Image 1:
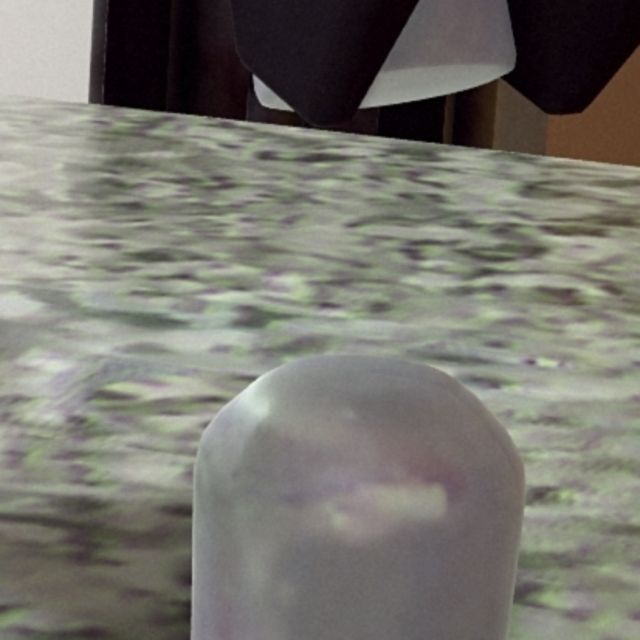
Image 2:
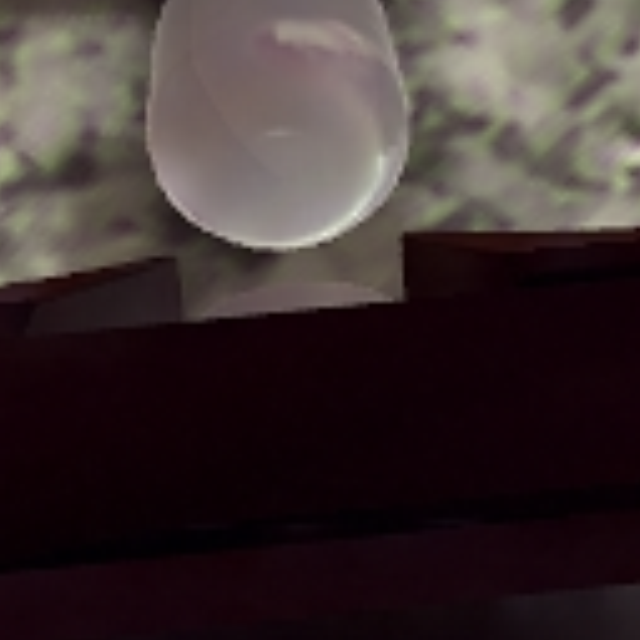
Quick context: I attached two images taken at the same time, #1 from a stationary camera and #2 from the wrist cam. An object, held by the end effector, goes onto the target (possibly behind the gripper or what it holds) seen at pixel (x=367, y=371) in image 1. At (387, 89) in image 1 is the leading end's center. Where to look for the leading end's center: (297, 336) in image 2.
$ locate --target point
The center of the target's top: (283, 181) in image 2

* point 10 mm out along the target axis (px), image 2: (288, 239)
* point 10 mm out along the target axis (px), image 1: (374, 262)
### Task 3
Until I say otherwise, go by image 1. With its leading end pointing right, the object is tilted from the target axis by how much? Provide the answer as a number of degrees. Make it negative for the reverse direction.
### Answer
12
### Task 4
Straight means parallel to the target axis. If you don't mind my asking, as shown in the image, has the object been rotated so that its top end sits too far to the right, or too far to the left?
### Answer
Its top end sits 12° too far to the left.
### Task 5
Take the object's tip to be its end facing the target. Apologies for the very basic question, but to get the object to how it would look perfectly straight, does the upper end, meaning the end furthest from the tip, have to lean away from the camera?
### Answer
No
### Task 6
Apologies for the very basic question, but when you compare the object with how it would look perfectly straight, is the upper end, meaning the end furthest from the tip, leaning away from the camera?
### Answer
Yes
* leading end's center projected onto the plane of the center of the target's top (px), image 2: (284, 180)
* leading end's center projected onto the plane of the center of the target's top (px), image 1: (367, 372)
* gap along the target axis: 25.5 mm
